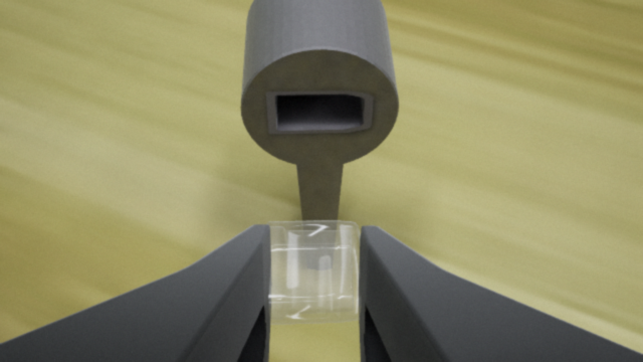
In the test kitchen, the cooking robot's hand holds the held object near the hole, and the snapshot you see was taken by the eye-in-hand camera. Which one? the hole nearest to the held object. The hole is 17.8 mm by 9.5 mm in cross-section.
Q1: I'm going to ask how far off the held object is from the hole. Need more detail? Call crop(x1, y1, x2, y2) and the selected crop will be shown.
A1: crop(130, 0, 490, 360)
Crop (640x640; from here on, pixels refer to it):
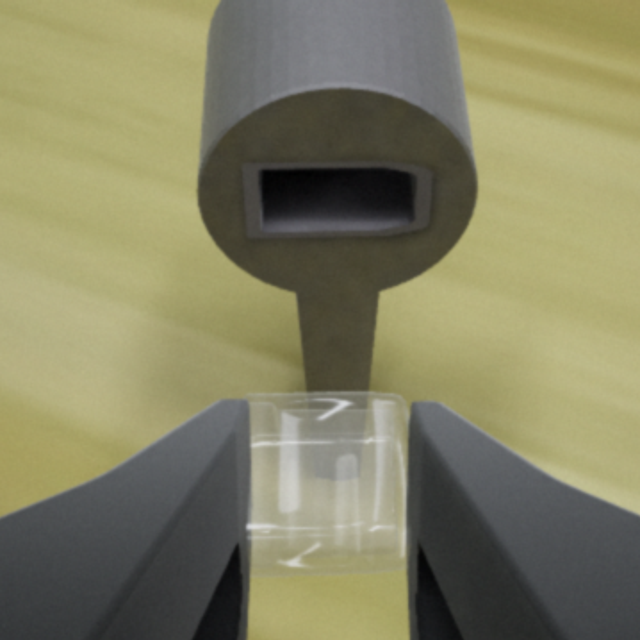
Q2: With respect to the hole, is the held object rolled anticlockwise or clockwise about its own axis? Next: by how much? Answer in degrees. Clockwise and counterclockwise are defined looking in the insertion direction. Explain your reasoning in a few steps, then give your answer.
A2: Across its leading end, its midline runs from (246, 410) to (405, 405)
Matched to the hole, that would run from (246, 408) to (405, 407)
So it's rolled about 2° anticlockwise
Final answer: Anticlockwise, 2 deg
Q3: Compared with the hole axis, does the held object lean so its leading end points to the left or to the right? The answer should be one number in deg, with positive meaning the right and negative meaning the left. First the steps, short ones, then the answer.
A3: Leading end at (326, 408)
10 mm back along its center line: (326, 497)
If it were straight, that would be at (328, 491)
The difference has a component of 1.8 px to the left
At about 10.76 px/mm, that's 1.8 / 10.76 = 0.2 mm
Its rear end leans asin(0.2 / 10) = 1° that way, so its leading end points to the right
Final answer: 1
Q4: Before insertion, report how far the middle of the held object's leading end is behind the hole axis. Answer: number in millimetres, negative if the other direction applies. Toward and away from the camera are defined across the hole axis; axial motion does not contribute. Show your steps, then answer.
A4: Leading end at (326, 408), hole at (337, 200)
Gap along the axis ≈ 31.2 mm
Pushed straight in, it lands at (320, 196)
Its miss has a component of 4.6 px toward the viewer
Scale that way ≈ 6.64 px/mm
Offset = 4.6 / 6.64 = 0.7 mm
Final answer: -0.7
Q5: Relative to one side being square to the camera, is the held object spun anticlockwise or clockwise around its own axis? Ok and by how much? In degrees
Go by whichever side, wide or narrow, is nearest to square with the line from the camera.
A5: Anticlockwise, 2 deg
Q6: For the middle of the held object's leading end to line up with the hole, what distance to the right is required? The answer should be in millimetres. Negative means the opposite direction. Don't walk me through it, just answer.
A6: 1.9
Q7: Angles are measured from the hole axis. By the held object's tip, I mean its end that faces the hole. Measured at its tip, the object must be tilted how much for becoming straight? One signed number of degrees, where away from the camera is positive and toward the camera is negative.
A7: +6°
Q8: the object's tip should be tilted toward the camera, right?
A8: no
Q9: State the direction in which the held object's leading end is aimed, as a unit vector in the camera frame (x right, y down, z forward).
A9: [-0.01, -0.79, 0.61]
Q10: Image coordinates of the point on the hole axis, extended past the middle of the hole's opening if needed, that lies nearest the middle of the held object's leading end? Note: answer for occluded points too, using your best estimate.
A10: (346, 411)
